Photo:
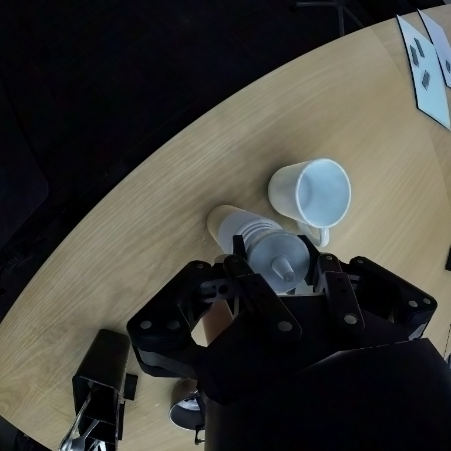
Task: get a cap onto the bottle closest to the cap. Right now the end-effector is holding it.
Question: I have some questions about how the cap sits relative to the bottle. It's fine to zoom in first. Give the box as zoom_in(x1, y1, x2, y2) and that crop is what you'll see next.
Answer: zoom_in(210, 200, 330, 320)
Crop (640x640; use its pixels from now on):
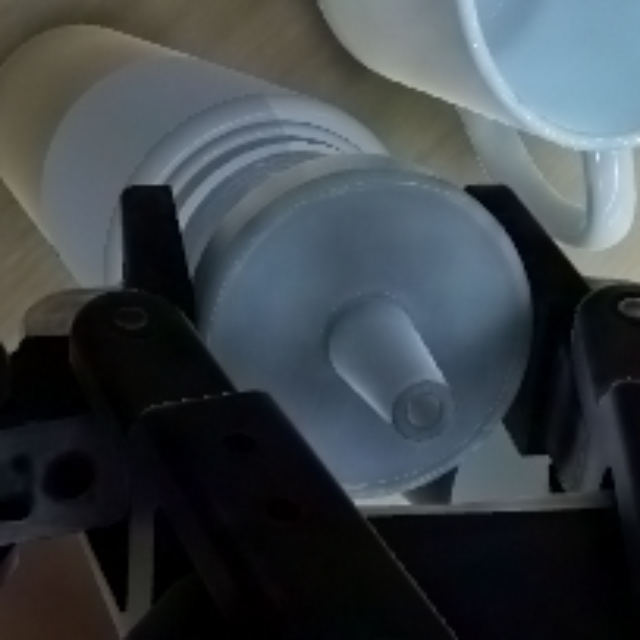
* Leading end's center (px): (351, 316)
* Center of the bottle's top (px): (303, 285)
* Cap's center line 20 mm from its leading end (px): (391, 367)
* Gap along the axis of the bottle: 2.0 cm
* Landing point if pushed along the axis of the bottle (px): (291, 273)
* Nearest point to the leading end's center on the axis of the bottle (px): (364, 330)
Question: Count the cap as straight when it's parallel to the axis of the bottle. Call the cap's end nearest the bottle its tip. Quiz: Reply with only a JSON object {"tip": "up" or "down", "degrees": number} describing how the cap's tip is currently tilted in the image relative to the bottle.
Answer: {"tip": "down", "degrees": 2}
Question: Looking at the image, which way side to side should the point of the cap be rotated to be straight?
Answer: Left
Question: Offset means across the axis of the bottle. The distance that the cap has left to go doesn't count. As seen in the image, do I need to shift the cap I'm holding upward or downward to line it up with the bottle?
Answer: downward
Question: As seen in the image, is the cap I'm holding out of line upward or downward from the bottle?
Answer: upward
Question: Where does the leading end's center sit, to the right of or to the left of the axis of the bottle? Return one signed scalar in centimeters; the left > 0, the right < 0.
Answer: 0.2
